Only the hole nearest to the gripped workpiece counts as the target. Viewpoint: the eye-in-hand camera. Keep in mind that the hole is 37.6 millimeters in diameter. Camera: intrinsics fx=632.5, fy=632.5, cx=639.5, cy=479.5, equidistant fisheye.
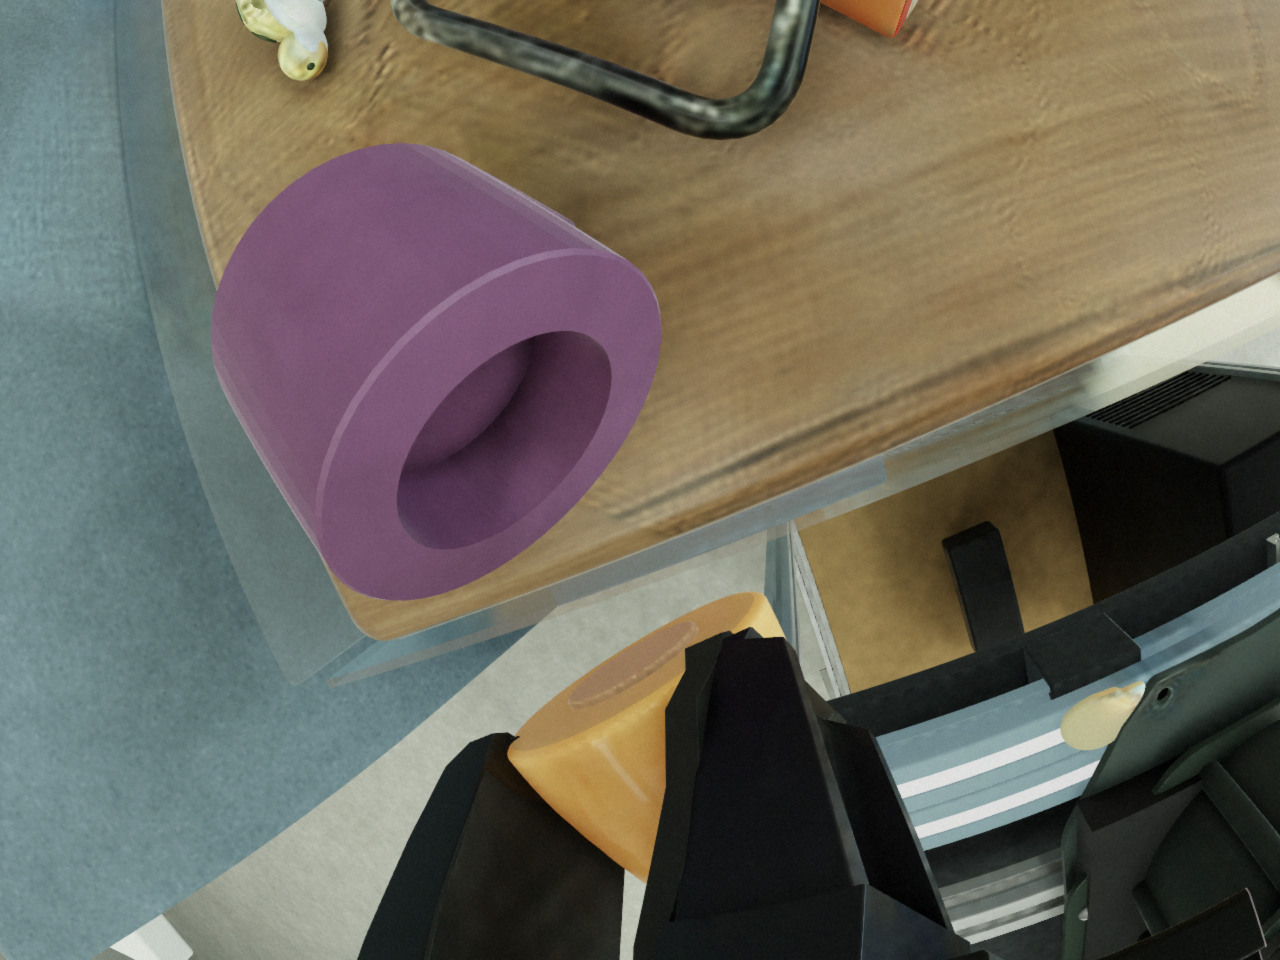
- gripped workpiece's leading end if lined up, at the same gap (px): [677, 606]
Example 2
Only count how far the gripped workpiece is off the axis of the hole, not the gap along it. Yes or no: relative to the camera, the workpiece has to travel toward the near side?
Yes
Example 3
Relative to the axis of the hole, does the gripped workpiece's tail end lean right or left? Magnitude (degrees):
left, 13°
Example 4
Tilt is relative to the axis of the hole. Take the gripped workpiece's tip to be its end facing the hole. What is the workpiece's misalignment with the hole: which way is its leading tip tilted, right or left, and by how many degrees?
Right, 13 degrees
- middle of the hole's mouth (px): [512, 448]
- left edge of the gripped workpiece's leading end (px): [502, 735]
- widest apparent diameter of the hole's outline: 270 px
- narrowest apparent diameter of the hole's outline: 141 px
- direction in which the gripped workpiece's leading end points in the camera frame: [-0.53, -0.85, 0.06]
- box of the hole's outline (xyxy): [397, 331, 611, 548]
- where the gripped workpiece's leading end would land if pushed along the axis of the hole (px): [468, 497]
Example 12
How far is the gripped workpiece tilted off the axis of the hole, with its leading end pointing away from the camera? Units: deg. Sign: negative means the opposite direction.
-19
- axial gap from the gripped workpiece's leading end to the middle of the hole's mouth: 31.8 mm
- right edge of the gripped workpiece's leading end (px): [748, 581]
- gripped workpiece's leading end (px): [626, 661]
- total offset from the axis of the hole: 9.3 mm
